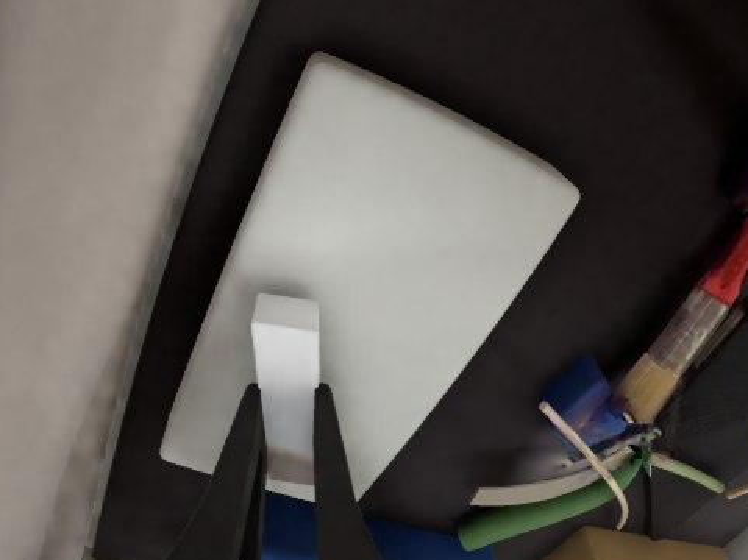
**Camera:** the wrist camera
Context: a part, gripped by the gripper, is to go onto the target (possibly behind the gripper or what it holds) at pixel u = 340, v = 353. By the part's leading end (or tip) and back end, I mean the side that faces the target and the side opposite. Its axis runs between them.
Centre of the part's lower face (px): (292, 381)
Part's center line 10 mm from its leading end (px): (290, 407)
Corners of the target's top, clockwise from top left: (315, 61), (585, 197), (349, 513), (158, 460)
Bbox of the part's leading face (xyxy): [258, 291, 320, 452]
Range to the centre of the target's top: 14.1 cm
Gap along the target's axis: 5 mm
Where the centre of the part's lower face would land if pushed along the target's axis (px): (292, 368)
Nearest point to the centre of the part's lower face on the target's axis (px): (341, 365)

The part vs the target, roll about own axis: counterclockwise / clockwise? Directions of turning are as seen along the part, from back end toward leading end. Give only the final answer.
Counterclockwise

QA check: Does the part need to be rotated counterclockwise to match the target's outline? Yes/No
No

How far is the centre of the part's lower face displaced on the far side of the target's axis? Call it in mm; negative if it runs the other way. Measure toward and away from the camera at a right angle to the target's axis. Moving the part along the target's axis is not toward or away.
+5

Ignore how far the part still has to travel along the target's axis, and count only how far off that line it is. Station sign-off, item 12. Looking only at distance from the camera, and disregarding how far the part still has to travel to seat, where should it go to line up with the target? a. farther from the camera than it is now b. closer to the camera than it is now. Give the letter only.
b
